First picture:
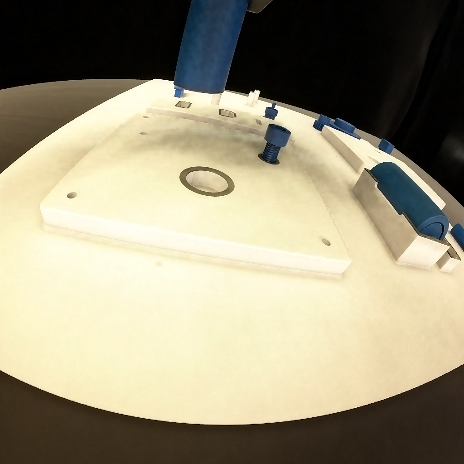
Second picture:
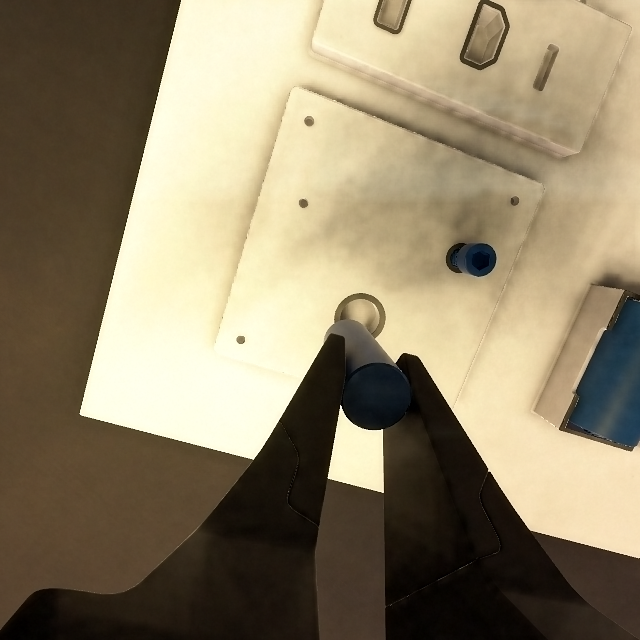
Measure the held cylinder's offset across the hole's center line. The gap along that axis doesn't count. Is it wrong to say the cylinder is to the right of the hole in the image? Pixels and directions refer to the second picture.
Yes
